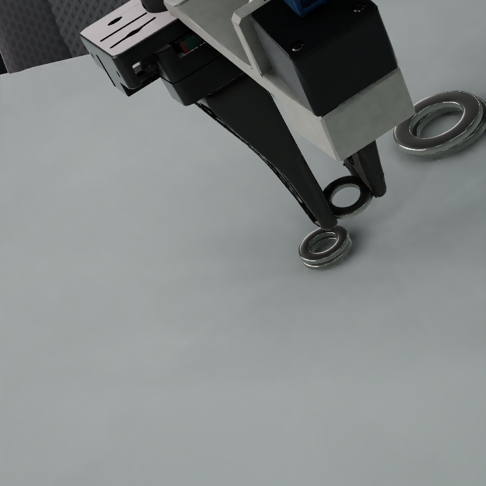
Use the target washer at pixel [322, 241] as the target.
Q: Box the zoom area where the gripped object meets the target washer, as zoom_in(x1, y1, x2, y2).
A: zoom_in(240, 150, 450, 360)
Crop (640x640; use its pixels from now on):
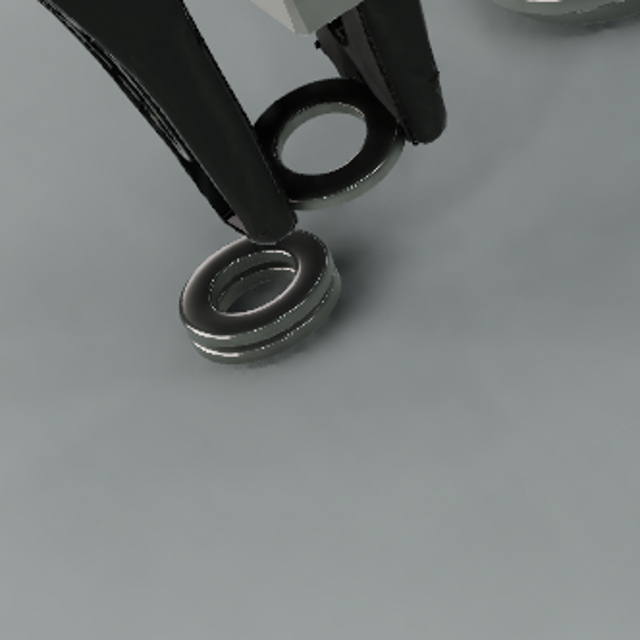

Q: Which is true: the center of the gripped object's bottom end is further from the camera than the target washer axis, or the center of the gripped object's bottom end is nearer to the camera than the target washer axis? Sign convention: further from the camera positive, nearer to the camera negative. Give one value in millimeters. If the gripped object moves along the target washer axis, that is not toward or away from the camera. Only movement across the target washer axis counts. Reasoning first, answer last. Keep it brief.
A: Bottom at x=326, y=148, target washer at x=252, y=280
Gap along the axis ≈ 16.3 mm
Pushed straight on, it lands at x=376, y=250
Its miss has a component of 29.5 px nearer to the camera
Scale that way ≈ 4.73 px/mm
Offset = 29.5 / 4.73 = 6.2 mm
Answer: -6.2

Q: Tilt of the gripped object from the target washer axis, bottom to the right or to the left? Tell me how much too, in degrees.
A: left, 2°

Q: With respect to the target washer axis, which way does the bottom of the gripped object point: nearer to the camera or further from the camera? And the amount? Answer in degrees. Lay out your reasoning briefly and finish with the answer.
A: If it were straight, the gripped object would be seen about 57° from end-on
It's seen about 46° from end-on
Its rear end leans 57 - 46 = 11° nearer to the camera, so its bottom points further from the camera
Answer: further, 11°

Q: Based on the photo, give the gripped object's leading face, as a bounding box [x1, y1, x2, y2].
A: [246, 85, 406, 212]

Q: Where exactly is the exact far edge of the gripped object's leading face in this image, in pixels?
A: x=300, y=96

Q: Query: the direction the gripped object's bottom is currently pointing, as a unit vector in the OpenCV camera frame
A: [0.33, 0.64, 0.70]
